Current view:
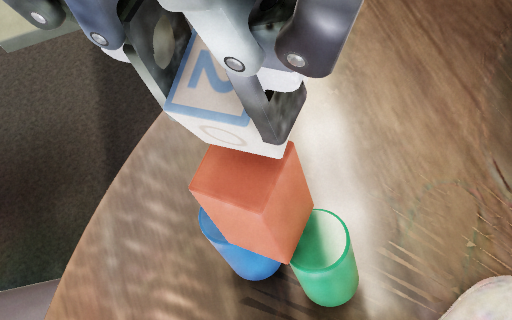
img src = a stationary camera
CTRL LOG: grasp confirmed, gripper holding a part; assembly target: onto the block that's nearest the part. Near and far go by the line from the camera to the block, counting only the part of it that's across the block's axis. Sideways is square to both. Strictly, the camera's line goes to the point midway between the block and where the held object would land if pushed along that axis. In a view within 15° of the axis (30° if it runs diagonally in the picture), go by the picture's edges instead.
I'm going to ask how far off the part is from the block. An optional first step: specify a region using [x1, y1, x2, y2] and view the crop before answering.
[120, 0, 370, 250]
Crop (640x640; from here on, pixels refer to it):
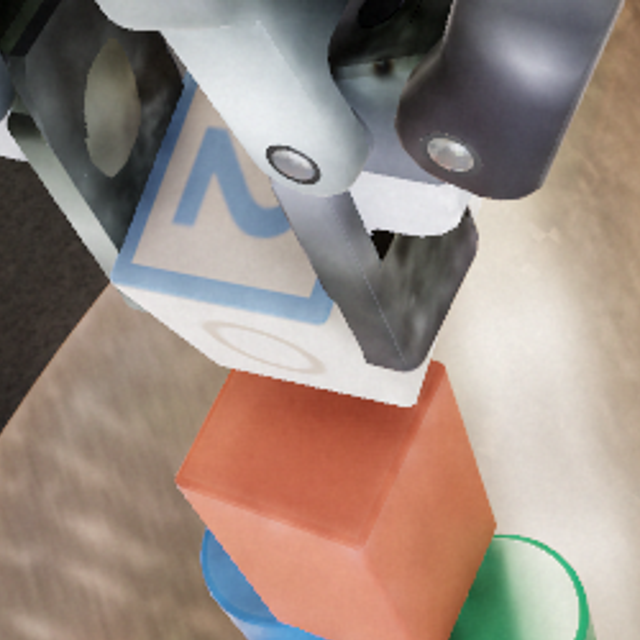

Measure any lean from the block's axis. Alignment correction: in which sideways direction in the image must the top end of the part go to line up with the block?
Right

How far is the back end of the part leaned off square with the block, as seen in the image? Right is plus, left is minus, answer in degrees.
-12°

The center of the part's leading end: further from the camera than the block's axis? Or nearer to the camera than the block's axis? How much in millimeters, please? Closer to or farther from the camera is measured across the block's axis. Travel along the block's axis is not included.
further, 9 mm

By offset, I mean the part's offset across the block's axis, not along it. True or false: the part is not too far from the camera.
False

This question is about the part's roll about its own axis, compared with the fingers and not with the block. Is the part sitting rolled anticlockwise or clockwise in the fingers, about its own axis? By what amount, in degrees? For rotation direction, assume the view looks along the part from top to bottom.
anticlockwise, 1°

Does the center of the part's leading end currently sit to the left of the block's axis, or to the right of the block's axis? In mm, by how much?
right, 13 mm

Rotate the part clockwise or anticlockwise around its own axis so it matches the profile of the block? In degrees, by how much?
clockwise, 3°

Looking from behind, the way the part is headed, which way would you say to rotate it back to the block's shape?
Clockwise.

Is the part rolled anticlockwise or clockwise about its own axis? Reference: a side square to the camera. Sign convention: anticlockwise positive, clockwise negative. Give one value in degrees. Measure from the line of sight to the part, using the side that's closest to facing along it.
30

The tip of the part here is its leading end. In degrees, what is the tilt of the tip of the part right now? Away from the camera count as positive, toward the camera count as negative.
+2°

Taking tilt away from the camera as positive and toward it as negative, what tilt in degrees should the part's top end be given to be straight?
+2°

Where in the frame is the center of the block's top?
[308, 421]

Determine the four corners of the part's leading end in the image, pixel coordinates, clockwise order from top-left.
[288, 165], [487, 195], [416, 411], [216, 366]

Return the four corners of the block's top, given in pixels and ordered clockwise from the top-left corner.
[261, 303], [448, 360], [360, 550], [168, 481]

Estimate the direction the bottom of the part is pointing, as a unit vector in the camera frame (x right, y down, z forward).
[0.38, 0.31, 0.87]

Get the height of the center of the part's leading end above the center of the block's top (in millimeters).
13 mm

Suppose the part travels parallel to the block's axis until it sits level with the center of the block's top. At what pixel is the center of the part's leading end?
[368, 329]
